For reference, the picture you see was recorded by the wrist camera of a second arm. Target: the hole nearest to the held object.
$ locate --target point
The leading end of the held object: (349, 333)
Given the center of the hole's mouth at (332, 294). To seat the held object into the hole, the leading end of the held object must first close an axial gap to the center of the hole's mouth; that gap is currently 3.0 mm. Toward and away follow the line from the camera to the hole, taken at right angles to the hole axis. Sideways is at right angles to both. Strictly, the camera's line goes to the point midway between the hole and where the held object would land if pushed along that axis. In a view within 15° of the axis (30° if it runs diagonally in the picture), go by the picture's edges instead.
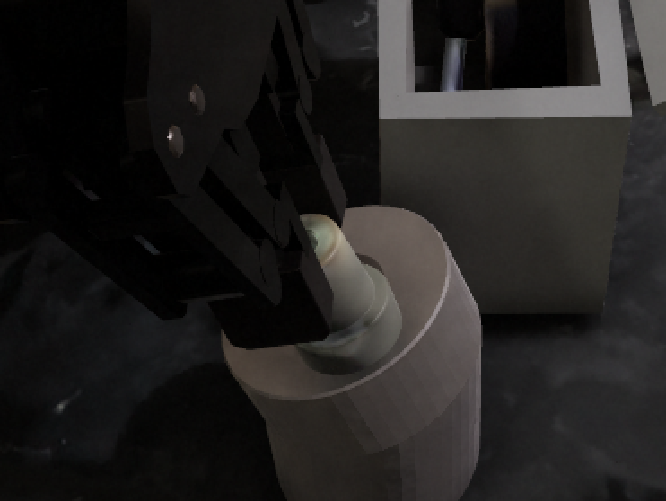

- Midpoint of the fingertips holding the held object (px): (300, 284)
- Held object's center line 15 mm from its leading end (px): (326, 278)
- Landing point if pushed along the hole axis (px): (355, 342)

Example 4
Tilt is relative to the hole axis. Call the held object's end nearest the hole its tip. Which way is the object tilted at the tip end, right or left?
Left

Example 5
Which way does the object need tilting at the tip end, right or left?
Right

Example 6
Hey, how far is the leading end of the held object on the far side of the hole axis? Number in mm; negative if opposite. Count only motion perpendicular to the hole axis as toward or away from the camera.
-15.1

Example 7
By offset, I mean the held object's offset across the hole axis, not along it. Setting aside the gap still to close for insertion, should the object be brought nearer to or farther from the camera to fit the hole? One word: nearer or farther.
farther
